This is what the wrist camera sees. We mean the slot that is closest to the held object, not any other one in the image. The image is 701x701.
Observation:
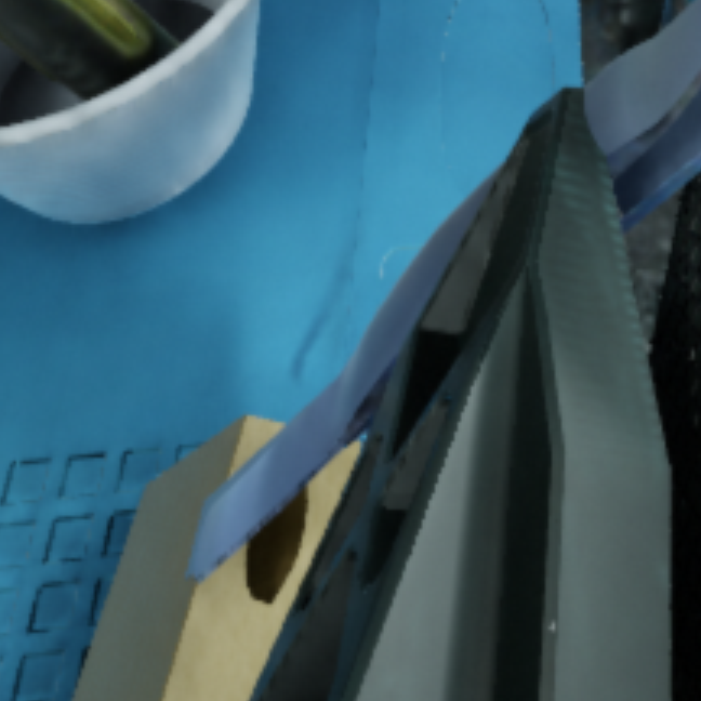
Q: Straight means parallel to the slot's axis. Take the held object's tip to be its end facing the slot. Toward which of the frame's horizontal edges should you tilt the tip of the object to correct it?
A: Toward the top edge
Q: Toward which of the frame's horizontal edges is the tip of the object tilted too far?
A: Toward the bottom edge
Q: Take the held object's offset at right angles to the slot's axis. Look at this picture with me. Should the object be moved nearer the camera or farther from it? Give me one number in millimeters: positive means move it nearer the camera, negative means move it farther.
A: -9 mm
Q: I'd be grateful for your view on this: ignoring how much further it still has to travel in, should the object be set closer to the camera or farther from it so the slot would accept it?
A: farther
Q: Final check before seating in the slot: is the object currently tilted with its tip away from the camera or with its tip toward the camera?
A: It is tilted with its tip 2° toward the camera.
